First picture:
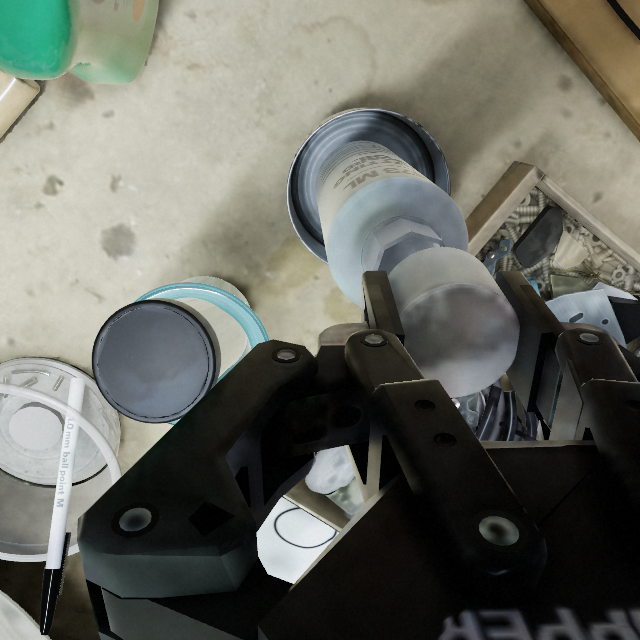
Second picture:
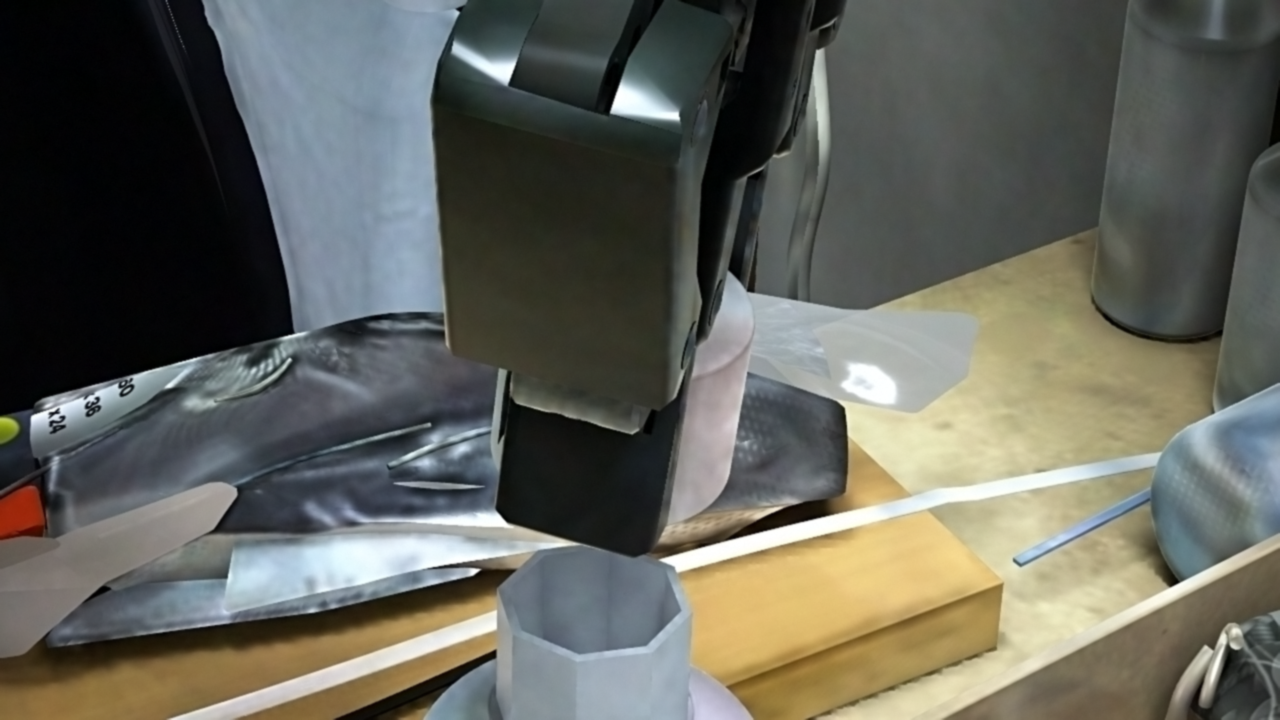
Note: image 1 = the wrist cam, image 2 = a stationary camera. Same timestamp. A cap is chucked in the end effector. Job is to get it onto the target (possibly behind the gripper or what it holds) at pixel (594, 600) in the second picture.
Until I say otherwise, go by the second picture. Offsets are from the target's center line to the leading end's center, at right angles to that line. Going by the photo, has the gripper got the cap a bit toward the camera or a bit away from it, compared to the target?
A bit away from the camera, 2 mm.
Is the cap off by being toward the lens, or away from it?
Away from the lens, 2 mm.
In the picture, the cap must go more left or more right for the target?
More left
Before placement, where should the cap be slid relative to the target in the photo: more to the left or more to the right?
It should be slid more to the left.
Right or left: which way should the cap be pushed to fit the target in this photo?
It should be pushed to the left.
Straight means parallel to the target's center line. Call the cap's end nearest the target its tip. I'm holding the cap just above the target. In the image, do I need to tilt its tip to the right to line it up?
Yes
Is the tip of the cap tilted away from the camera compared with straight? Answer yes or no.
yes
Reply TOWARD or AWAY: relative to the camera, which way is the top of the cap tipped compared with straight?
TOWARD
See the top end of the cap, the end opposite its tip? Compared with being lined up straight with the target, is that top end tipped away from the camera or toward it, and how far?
Toward the camera, 2.8 degrees.
